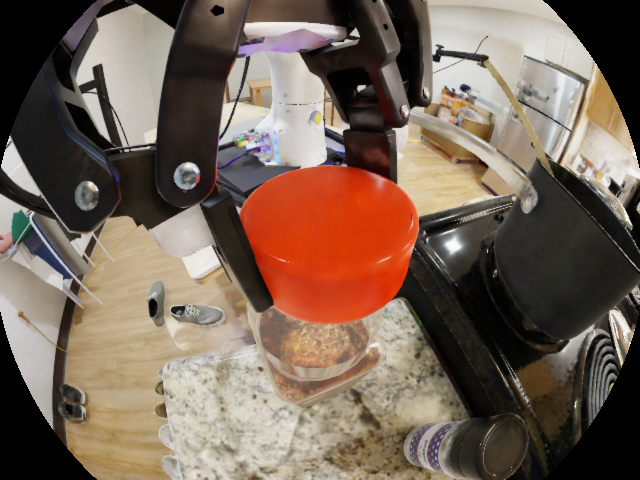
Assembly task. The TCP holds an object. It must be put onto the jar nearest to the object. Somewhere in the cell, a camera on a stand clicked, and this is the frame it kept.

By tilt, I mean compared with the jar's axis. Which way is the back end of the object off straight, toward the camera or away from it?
Away from the camera, by 3°.

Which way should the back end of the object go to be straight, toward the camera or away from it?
Toward the camera, by 3°.

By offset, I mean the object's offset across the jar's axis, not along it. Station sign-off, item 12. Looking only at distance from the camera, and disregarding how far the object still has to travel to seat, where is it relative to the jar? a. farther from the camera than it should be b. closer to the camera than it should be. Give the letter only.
a

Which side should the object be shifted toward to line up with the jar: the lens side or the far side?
the lens side

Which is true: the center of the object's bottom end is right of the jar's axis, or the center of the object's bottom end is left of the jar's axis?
Right

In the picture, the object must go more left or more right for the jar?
More left

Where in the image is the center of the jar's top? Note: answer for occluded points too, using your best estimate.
[315, 299]

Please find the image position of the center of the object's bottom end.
[328, 252]

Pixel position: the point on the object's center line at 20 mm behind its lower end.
[328, 206]

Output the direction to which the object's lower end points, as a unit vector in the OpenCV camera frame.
[0.04, 0.73, 0.68]

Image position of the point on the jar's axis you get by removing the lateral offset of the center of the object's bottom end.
[315, 283]

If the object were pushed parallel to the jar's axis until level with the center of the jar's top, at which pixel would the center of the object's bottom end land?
[327, 270]

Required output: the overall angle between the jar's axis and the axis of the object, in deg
5°
